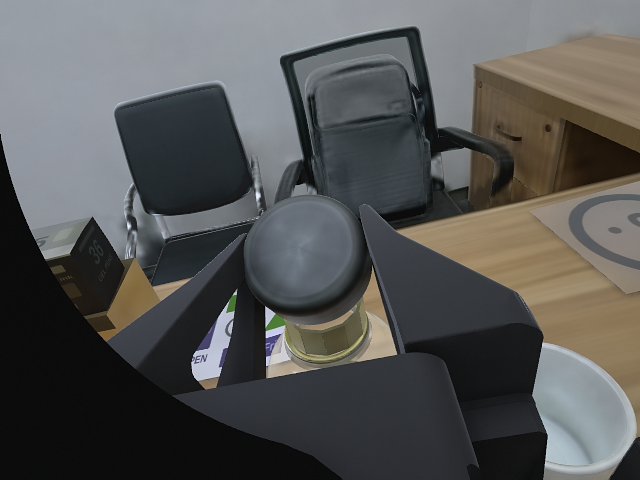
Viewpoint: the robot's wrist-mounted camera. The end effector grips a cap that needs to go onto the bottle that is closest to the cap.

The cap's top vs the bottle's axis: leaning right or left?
left

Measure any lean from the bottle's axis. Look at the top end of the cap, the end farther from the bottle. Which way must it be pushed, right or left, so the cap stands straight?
Right

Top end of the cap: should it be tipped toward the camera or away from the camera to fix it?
away

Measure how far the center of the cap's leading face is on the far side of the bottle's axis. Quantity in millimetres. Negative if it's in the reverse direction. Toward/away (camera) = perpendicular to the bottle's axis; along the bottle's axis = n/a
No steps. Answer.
-14.7

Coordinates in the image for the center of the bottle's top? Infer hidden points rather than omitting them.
[321, 300]

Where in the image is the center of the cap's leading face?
[313, 266]

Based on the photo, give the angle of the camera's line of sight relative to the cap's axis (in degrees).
24 deg

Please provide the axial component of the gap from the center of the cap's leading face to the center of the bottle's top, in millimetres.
31.0 mm

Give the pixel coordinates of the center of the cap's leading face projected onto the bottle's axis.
[306, 243]

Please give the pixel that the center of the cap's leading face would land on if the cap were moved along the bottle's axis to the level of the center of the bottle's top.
[328, 325]

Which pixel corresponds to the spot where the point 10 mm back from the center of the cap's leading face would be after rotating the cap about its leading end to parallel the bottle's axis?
[307, 243]
